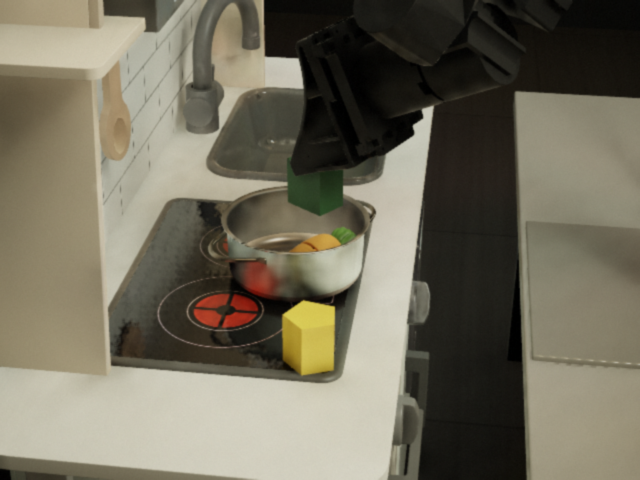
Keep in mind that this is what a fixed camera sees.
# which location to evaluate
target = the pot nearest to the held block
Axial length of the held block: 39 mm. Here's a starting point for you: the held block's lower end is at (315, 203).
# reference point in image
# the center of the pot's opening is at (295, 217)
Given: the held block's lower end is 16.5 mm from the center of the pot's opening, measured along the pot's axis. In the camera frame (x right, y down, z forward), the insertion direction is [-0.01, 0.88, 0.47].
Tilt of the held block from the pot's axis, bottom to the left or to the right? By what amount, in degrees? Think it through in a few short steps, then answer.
Bottom at (315, 203)
20 mm back along its center line: (315, 181)
If it were straight, that would be at (315, 181)
The difference has a component of 0.4 px to the left
At about 1.24 px/mm, that's 0.4 / 1.24 = 0.3 mm
Its top leans asin(0.3 / 20) = 1° that way, so its bottom points to the right
Final answer: right, 1 degree
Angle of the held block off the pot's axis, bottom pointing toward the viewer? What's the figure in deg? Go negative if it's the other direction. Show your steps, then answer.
If it were straight, the held block would be seen about 63° from end-on
It's seen about 64° from end-on
Its top leans 64 - 63 = 1° away from the viewer, so its bottom points toward the viewer
Final answer: 1
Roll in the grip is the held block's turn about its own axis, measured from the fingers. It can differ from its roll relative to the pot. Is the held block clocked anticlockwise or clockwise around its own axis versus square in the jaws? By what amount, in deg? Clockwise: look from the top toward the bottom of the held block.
clockwise, 11 degrees
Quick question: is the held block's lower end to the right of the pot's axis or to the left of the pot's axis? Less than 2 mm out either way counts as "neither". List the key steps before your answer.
Bottom at (315, 203), pot at (295, 217)
Gap along the axis ≈ 16.5 mm
Pushed straight in, it lands at (315, 221)
Its miss has a component of 19.3 px to the right
Scale that way ≈ 1.22 px/mm
Offset = 19.3 / 1.22 = 15.8 mm
Final answer: right
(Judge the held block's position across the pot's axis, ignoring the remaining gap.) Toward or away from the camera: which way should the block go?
Away from the camera
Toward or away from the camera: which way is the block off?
Toward the camera
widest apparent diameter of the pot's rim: 141 px
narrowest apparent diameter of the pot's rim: 65 px
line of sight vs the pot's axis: 63 degrees
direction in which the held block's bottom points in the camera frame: [0.01, 0.88, 0.47]
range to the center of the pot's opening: 96.8 cm
